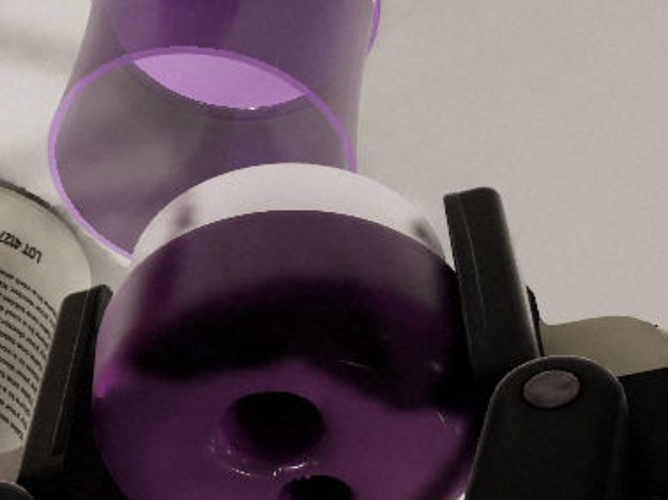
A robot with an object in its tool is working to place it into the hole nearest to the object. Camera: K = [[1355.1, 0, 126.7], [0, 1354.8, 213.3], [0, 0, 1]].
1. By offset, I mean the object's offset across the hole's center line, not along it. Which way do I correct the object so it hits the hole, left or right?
left
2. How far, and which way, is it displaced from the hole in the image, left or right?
13.8 mm right
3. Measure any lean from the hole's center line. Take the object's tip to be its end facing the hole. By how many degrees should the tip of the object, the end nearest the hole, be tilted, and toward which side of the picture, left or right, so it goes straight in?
6° to the right
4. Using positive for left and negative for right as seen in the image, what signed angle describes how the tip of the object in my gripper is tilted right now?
6°
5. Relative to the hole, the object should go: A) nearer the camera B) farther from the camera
B
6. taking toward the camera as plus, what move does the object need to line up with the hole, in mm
-2.9 mm
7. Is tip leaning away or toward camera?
away
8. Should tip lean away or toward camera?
toward
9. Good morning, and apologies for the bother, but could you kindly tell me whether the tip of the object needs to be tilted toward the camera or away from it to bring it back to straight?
Toward
